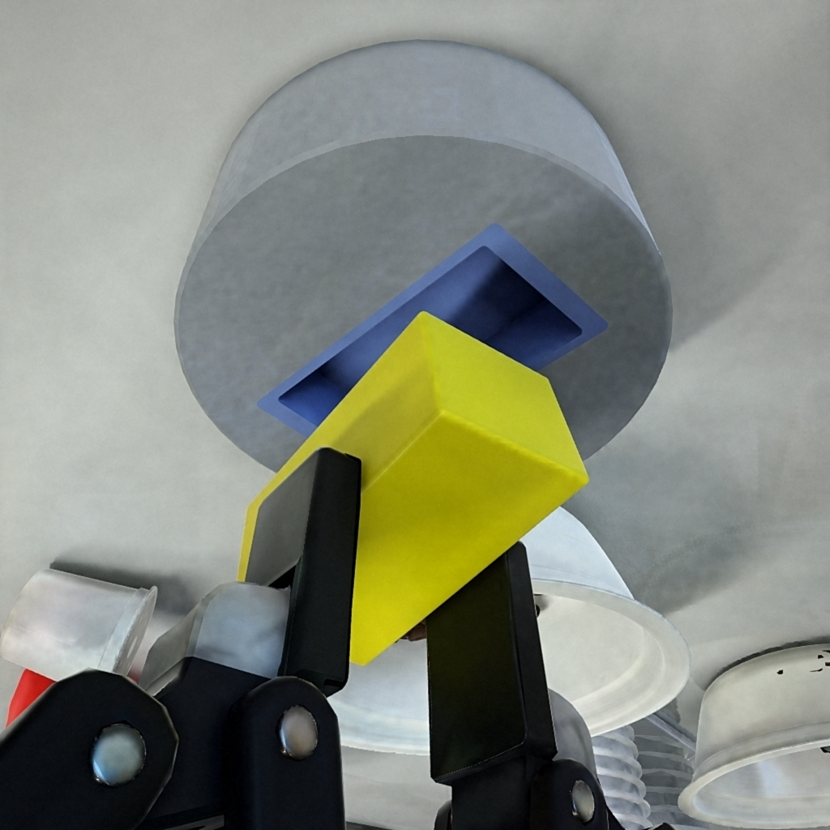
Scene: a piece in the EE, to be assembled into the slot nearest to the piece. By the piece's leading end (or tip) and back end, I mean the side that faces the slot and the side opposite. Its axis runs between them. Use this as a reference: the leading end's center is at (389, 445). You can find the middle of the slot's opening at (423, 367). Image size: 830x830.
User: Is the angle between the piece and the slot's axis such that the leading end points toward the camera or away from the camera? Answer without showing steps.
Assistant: Away
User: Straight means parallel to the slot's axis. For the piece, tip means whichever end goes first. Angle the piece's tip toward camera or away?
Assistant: toward
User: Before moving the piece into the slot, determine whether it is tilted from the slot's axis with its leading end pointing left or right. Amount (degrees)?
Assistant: Left, 4°
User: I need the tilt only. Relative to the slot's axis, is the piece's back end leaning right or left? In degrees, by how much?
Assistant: Right, 4°
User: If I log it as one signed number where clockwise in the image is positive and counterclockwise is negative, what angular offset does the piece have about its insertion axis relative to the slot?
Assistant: -9°
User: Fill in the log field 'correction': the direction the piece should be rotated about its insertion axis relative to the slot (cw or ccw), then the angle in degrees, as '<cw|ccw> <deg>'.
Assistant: cw 9
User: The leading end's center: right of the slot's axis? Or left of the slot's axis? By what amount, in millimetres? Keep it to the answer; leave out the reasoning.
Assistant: Left, 7.2 mm
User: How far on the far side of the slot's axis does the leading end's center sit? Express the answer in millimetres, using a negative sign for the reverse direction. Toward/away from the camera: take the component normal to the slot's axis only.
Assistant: 0.4
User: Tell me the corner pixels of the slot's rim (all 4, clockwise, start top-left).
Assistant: (275, 399), (491, 238), (583, 333), (372, 462)
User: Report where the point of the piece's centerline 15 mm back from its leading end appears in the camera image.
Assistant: (394, 500)
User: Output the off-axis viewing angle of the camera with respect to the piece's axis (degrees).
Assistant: 42°
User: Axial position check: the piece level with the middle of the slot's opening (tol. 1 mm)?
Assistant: No
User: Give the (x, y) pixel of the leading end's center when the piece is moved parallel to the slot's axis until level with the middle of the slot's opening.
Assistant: (390, 369)
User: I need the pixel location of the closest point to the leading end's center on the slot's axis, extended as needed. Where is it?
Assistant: (425, 444)
